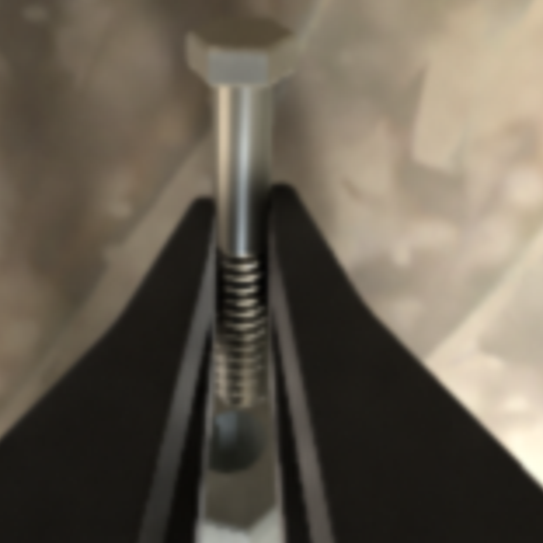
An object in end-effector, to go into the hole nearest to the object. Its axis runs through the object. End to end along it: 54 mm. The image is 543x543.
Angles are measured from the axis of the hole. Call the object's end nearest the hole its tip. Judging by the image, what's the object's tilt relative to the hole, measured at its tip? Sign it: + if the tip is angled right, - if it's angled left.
-5°

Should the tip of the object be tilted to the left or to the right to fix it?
The tip should be tilted to the right.

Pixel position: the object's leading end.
[242, 389]

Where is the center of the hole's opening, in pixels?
[230, 440]

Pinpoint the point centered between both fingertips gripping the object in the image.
[242, 226]

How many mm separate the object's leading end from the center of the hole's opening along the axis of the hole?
8.3 mm

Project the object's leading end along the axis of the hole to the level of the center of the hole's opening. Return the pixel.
[247, 438]
